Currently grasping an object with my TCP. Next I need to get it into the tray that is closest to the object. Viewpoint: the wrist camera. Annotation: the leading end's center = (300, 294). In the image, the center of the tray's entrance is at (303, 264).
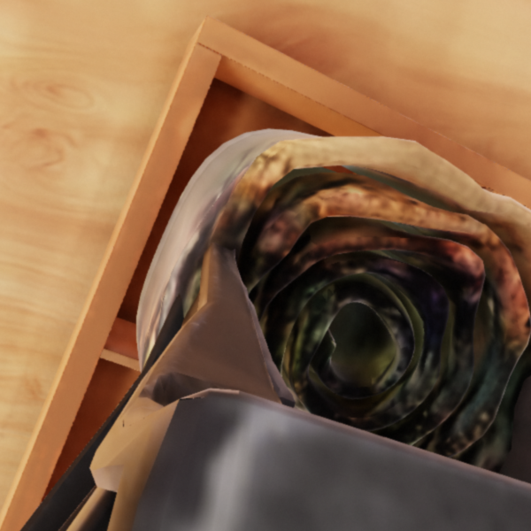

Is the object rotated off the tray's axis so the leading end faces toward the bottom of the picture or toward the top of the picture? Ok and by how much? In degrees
4 degrees up
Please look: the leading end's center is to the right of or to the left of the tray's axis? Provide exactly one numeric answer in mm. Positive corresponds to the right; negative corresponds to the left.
-1.7
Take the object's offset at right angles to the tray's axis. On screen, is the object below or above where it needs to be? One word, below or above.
below
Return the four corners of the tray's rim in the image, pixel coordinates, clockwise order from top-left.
(221, 53), (487, 186), (371, 442), (101, 349)
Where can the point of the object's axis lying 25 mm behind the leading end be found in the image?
(324, 320)
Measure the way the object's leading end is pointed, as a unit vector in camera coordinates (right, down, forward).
[-0.26, -0.27, 0.93]
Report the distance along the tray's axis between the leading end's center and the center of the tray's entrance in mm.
4.3 mm
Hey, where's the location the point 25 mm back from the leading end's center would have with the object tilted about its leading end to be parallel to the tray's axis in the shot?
(324, 314)
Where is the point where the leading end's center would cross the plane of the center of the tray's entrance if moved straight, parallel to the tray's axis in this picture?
(296, 291)
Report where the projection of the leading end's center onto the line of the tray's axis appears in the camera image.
(306, 266)
